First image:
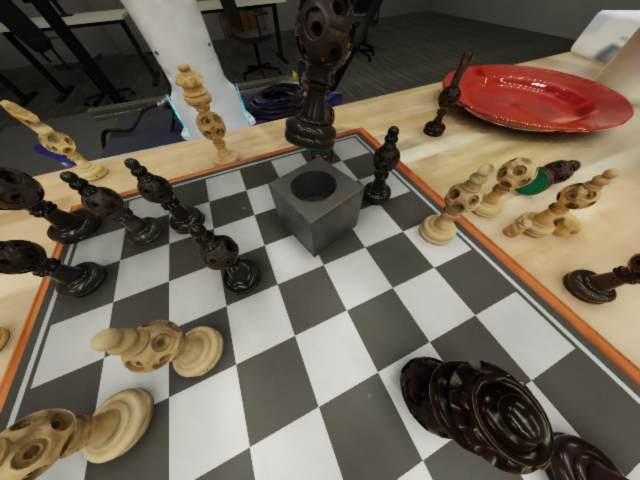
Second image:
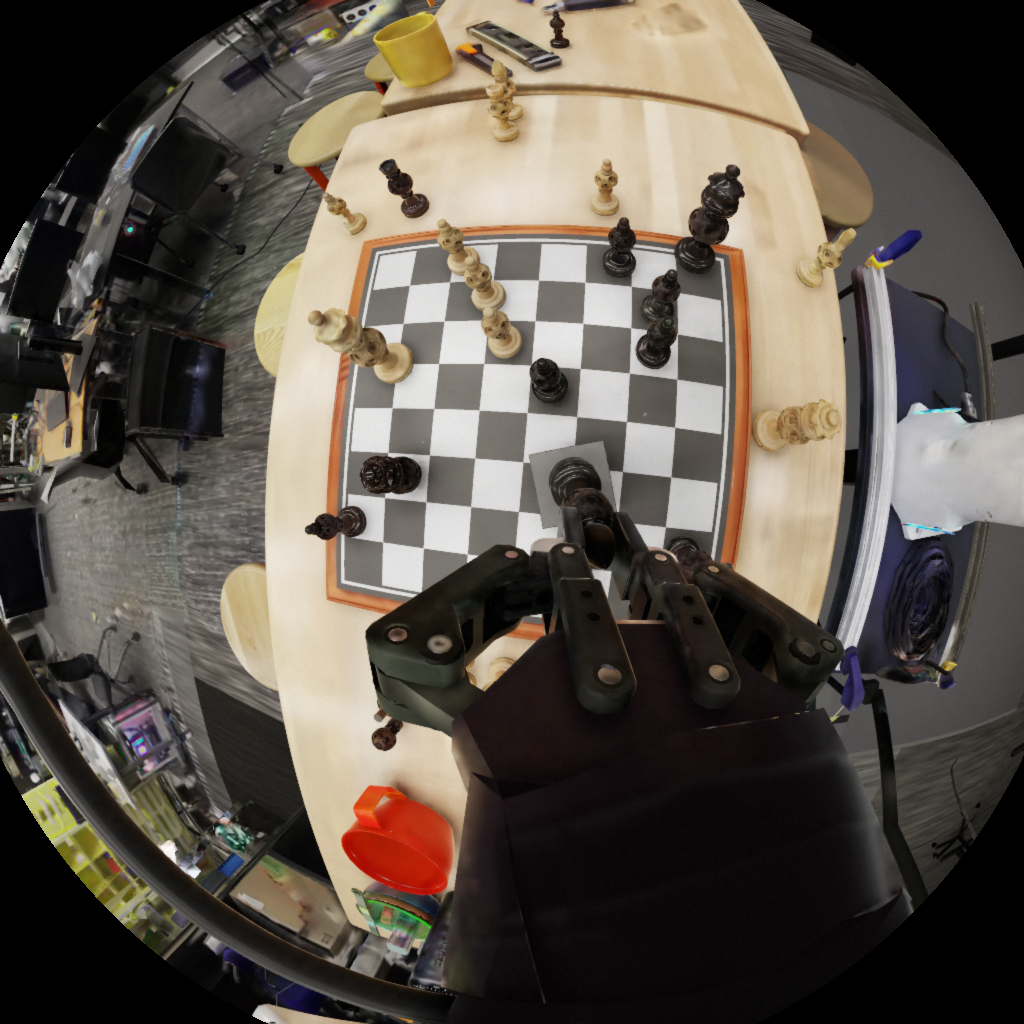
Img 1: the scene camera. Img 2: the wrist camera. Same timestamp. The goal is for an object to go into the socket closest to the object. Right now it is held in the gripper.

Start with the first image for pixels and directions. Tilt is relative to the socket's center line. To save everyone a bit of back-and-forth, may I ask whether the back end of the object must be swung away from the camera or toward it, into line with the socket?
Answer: Toward

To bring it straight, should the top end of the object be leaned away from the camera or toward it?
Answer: Lean it 16.0 degrees toward the camera.

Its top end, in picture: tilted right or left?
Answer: right

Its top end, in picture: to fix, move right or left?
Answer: left

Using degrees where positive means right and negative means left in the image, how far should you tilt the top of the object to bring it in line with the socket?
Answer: -14.6°
